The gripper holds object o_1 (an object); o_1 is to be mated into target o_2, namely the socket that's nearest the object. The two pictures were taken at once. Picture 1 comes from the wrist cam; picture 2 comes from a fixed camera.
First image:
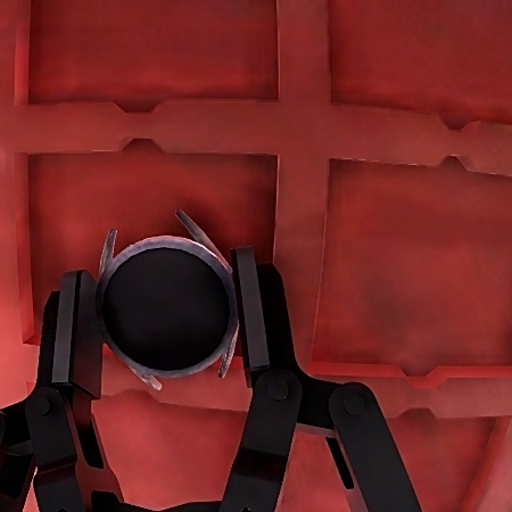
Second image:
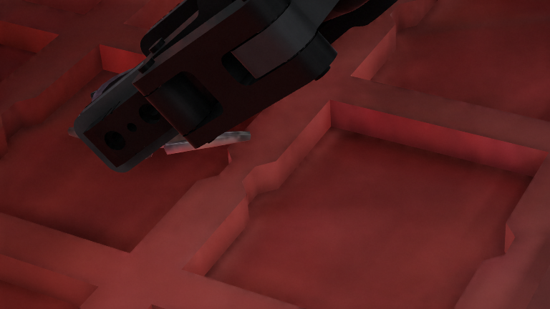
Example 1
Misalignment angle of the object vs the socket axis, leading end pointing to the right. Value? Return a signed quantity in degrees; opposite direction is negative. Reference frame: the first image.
-3

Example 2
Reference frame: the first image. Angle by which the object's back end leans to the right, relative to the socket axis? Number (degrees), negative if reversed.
3

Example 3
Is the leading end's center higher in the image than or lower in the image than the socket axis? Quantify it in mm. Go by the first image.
lower, 13.7 mm

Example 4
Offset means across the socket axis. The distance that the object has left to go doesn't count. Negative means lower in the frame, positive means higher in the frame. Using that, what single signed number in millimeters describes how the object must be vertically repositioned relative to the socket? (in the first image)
+13.7 mm

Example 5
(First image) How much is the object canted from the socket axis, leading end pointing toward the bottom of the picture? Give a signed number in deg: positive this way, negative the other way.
3

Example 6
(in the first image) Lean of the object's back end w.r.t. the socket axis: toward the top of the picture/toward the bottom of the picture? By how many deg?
up, 3°

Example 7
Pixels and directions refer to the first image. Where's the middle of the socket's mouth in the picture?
(136, 259)

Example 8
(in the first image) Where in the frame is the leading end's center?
(169, 302)

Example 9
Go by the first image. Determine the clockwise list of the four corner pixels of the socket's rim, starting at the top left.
(13, 140), (281, 139), (262, 382), (22, 353)

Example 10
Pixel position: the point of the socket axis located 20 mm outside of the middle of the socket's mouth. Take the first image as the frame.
(118, 274)

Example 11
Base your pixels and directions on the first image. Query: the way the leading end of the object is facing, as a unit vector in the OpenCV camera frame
[0.20, -0.14, 0.97]

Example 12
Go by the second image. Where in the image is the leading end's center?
(168, 121)

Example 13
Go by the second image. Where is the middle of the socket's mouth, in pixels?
(112, 136)

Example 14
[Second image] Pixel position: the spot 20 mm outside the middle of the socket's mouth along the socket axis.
(103, 82)

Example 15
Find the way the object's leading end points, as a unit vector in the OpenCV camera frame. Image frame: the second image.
[0.09, 0.85, 0.52]

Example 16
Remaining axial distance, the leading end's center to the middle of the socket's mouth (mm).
1.8 mm

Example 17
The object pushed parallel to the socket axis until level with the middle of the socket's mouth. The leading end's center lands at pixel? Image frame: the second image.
(169, 126)

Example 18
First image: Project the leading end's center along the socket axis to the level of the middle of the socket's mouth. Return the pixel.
(170, 301)

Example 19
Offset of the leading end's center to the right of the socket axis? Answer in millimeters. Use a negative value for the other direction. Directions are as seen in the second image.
18.1

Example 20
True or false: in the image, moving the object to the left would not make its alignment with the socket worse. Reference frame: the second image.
True

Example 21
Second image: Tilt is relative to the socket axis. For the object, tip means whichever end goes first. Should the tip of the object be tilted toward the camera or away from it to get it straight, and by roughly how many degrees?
Away from the camera, 4°

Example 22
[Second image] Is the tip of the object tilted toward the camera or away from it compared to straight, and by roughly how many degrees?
Toward the camera, 4°
